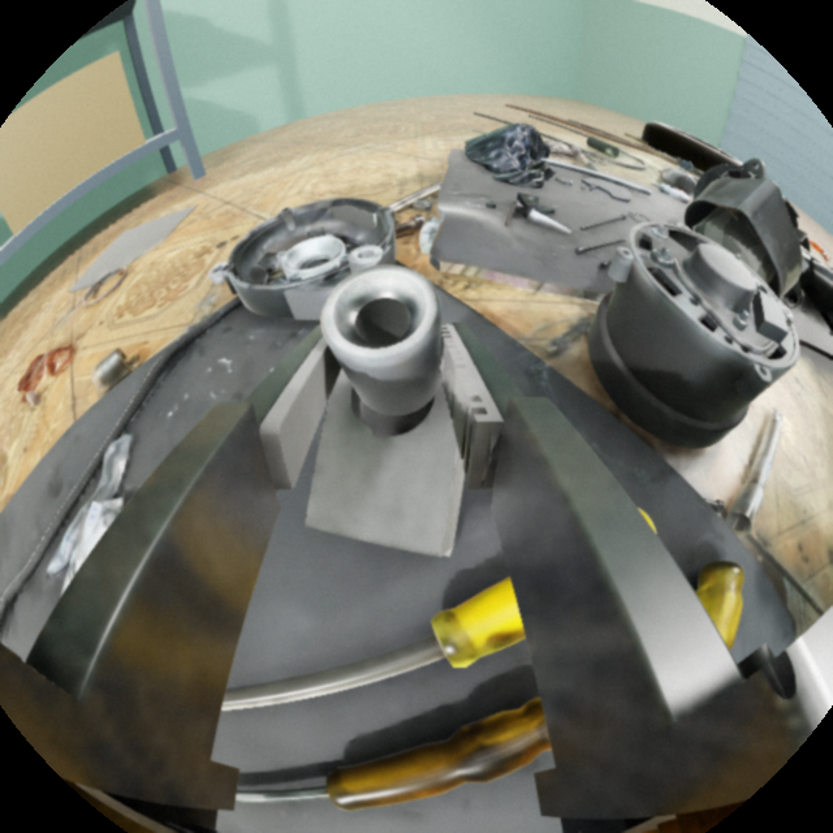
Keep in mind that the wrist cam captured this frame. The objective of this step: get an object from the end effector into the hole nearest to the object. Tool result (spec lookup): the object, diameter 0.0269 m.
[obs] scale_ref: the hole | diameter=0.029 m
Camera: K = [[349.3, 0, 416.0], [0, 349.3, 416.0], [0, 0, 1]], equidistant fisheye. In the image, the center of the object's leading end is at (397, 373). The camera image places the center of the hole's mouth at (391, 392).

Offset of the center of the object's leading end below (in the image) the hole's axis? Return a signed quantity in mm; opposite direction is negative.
-2.9

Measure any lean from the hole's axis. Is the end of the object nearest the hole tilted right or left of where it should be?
left

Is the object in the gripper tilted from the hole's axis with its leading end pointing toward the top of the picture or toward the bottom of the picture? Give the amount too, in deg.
down, 3°

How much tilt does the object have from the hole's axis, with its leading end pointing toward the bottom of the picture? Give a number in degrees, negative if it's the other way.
3

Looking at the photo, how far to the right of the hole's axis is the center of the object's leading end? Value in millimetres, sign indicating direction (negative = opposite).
4.4

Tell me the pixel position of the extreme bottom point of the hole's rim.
(390, 436)

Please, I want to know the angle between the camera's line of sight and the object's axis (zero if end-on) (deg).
26°

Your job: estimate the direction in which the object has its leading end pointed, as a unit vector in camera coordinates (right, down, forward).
[0.06, 0.30, 0.95]

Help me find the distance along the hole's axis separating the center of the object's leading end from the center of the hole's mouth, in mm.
9.0 mm

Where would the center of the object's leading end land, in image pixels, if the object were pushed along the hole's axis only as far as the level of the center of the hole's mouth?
(404, 383)
